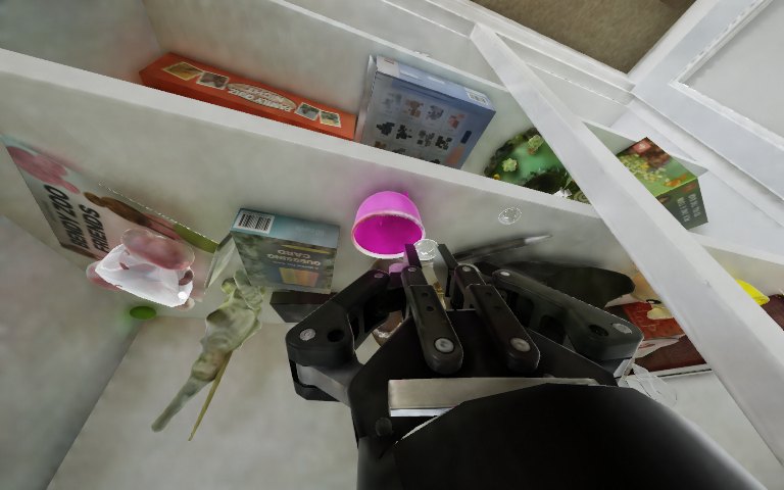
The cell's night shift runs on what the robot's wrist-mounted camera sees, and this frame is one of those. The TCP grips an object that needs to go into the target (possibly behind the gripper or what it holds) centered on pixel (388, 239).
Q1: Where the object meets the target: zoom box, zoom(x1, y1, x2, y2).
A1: zoom(290, 80, 540, 330)
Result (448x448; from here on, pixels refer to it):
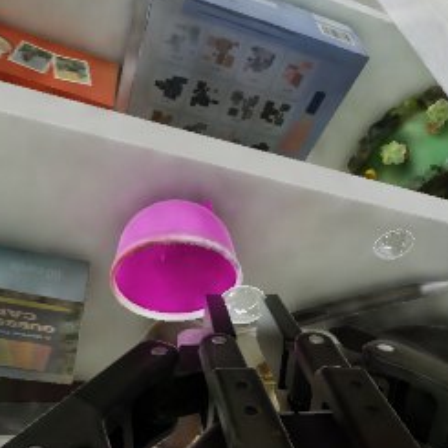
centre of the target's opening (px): (176, 285)
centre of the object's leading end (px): (241, 299)
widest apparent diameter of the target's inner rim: 124 px
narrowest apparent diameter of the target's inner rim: 75 px
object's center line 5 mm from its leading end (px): (242, 308)
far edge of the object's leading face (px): (241, 314)
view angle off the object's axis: 48°
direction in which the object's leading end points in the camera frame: [-0.03, -0.73, 0.68]
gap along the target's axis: 1.5 cm
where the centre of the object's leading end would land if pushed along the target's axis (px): (237, 270)
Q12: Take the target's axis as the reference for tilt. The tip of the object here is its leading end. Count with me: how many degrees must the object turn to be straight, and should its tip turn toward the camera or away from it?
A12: 7 degrees, toward the camera.
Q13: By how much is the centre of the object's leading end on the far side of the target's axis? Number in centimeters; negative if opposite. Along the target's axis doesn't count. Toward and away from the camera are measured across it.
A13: -0.7
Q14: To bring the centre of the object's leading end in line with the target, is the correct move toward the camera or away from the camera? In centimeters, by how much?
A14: 0.7 cm away
